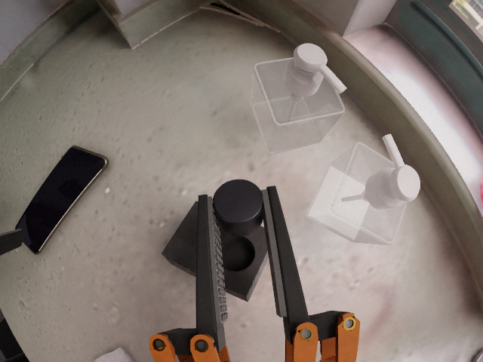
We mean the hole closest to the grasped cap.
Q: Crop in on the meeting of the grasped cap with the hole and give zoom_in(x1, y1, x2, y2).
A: zoom_in(190, 170, 330, 310)
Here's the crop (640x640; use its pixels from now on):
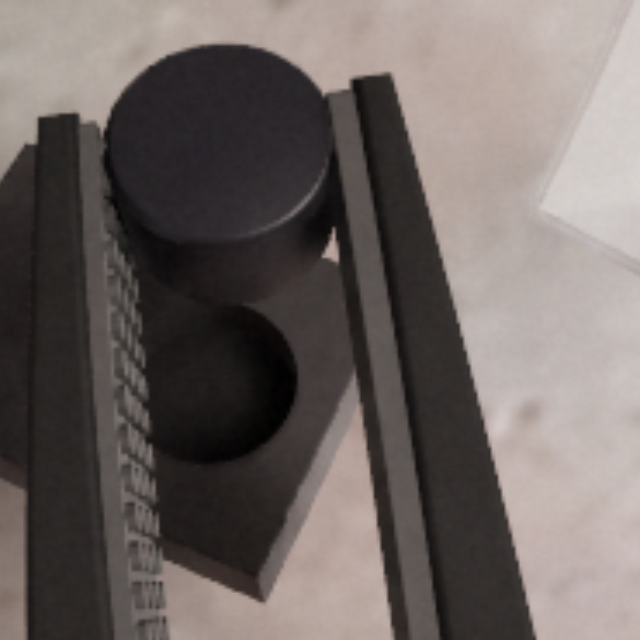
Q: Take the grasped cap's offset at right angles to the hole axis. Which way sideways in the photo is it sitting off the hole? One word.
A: right
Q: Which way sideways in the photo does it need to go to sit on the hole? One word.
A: left
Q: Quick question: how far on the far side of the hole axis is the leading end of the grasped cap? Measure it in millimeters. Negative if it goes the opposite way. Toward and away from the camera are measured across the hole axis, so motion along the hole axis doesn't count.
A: 7.7
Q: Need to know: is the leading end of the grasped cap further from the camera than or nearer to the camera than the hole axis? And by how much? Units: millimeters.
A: Further, 7.7 mm
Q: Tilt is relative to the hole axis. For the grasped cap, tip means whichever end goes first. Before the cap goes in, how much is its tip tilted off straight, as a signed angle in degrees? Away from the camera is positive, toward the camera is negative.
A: +4°
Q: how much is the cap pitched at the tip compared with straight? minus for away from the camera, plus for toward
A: -4°
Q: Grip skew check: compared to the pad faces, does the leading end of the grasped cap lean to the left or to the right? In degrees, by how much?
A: 0 degrees
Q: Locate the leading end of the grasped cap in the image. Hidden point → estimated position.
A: (230,208)
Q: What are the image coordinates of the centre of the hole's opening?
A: (207,379)
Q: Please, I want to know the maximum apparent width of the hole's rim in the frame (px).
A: 179 px
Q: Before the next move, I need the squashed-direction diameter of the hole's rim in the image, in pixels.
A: 163 px
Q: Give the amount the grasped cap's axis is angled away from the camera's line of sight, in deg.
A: 26 degrees
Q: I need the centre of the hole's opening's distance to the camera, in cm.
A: 16.4 cm
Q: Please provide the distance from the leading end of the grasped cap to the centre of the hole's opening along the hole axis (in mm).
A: 35.7 mm
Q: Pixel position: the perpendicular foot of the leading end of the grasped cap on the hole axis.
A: (180,274)
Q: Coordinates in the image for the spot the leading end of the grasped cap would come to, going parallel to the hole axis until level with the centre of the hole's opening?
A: (247,323)
